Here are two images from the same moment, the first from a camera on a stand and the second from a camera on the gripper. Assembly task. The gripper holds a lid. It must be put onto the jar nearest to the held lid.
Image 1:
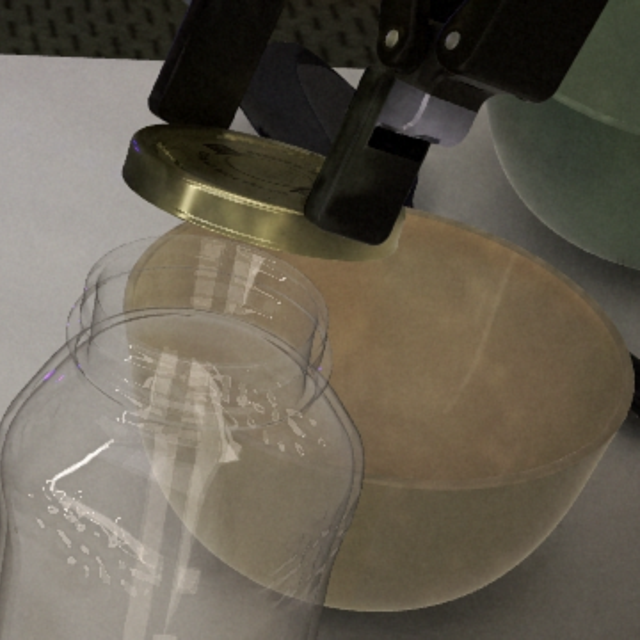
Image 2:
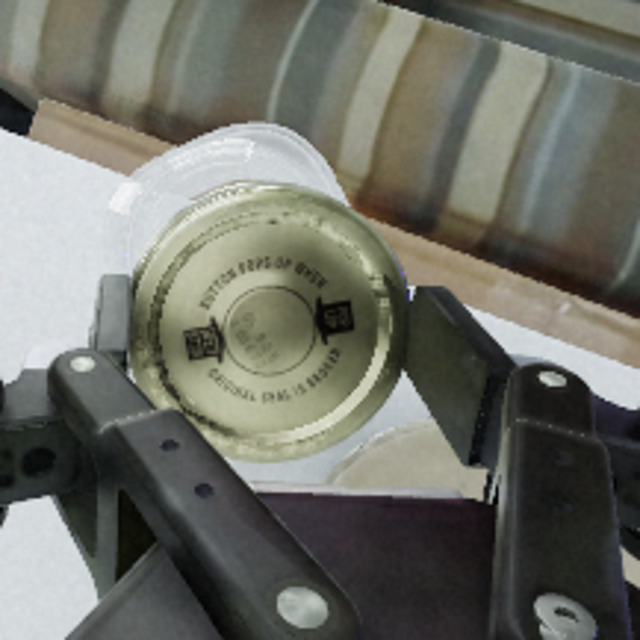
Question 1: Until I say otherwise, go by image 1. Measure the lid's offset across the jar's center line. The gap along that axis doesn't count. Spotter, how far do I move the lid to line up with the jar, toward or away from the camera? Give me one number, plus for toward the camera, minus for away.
+18 mm
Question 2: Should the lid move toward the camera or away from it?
toward
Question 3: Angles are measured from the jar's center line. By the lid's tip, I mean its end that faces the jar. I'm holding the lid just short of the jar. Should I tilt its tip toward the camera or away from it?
Away from the camera.
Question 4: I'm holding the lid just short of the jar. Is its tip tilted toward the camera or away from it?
Toward the camera.
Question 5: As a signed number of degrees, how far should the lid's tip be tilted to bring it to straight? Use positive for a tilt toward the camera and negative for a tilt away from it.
-16.3°
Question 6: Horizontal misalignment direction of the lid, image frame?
right
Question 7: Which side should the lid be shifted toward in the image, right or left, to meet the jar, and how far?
Left, 8 mm
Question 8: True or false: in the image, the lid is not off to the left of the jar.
True
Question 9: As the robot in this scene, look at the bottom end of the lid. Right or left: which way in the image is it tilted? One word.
left
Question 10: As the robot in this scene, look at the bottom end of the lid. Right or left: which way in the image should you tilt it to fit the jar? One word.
right
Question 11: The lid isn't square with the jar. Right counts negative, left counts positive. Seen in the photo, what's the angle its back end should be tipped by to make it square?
5.4°
